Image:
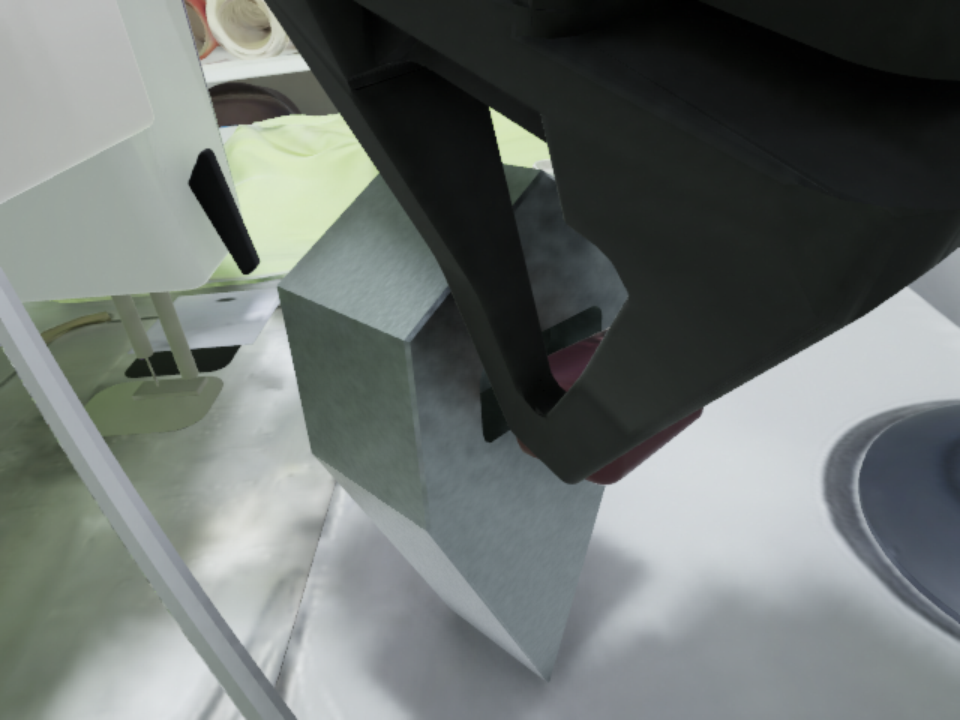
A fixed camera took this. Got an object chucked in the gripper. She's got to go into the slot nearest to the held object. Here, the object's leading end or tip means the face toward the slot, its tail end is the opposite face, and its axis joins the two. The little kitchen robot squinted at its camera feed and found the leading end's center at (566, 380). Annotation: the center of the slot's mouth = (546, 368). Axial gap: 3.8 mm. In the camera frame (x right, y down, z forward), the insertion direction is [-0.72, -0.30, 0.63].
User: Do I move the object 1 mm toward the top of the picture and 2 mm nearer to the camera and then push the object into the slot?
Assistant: No. Swing the object's tail end 7.3° toward the bottom of the picture and 7.3° further from the camera, pivoting on its leading end. Roll it 2.4° anticlockwise, as seen from its tail end. Then make that move, and guide it straight in.

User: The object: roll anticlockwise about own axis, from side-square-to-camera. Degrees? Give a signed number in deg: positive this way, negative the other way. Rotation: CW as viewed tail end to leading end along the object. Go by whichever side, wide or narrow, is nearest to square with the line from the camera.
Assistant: 28.4
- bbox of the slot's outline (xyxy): [478, 297, 602, 447]
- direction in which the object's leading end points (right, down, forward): [-0.68, -0.15, 0.72]
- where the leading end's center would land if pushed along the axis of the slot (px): (550, 374)
